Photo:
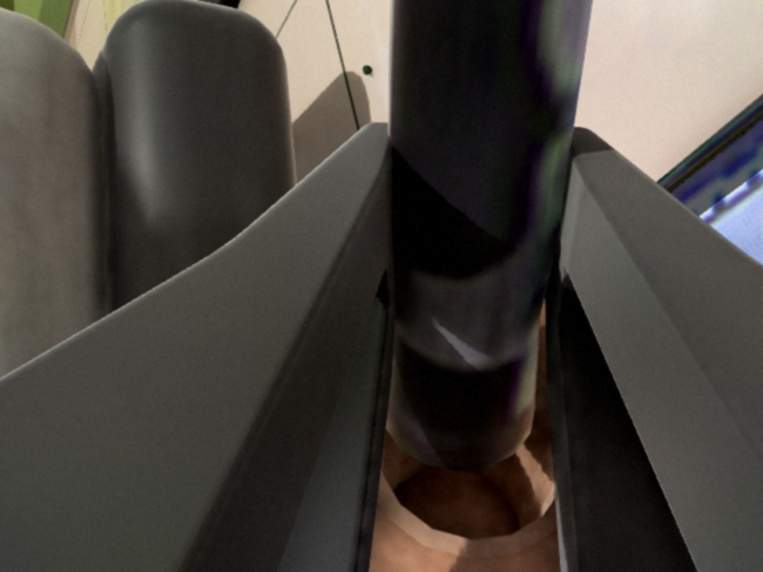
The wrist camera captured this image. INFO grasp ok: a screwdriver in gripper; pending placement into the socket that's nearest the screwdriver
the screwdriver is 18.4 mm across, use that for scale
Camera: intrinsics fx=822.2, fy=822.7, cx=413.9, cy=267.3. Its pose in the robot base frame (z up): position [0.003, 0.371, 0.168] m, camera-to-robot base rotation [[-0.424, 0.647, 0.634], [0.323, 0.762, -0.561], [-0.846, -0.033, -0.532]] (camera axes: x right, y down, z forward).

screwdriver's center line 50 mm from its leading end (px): [487, 34]
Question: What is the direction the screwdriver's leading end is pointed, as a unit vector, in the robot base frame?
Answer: [0.91, 0.18, -0.37]
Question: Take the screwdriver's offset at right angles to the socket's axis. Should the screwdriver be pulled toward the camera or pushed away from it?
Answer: pulled
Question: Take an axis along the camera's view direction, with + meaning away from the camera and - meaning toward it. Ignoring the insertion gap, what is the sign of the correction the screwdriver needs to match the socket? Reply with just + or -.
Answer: -
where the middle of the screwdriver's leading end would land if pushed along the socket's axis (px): [455, 422]
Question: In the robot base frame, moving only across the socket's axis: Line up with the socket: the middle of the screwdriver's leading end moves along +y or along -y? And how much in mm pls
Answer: +y, 3.4 mm
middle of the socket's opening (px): [472, 444]
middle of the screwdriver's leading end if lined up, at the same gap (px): [475, 435]
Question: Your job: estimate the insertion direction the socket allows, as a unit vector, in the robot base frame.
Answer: [0.92, 0.00, -0.39]
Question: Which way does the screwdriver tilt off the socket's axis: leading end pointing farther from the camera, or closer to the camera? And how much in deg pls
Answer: closer, 9.2 degrees
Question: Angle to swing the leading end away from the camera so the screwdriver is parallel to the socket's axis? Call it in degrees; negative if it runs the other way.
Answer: 9.2
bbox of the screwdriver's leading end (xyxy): [383, 357, 531, 476]
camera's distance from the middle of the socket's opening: 10.4 cm
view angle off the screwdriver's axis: 37.7 degrees
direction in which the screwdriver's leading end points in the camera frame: [-0.01, 0.74, 0.67]
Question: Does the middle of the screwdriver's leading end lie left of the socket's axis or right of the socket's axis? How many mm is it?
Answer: left, 2.7 mm
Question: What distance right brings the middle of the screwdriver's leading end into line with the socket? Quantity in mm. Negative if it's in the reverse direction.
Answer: 2.7
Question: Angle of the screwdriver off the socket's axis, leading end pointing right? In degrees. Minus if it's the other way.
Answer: 4.8
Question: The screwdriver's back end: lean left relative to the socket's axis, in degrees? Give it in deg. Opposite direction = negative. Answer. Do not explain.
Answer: 4.8
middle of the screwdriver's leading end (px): [457, 413]
